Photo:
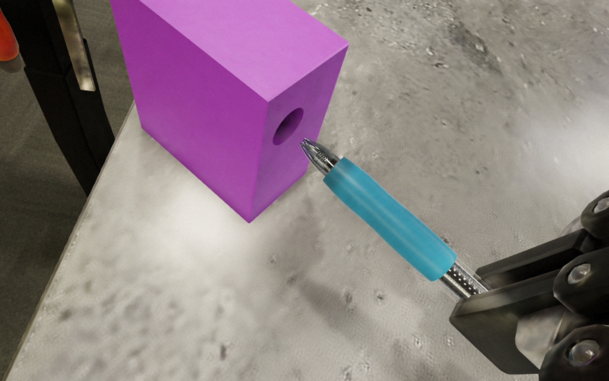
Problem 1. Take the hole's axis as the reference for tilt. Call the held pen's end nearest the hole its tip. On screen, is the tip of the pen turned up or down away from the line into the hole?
up

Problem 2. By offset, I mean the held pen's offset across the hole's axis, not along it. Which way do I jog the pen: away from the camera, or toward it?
toward

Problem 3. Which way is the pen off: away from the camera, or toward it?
away

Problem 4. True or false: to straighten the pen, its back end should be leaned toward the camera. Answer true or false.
true

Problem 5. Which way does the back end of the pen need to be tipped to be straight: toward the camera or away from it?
The back end needs to be tipped toward the camera.

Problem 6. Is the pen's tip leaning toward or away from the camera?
It's leaning toward the camera.

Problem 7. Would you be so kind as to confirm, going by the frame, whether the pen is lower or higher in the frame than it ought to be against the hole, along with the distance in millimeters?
Lower, 0.6 mm

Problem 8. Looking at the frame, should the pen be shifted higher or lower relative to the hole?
Higher

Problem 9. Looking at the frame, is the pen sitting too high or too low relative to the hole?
Too low
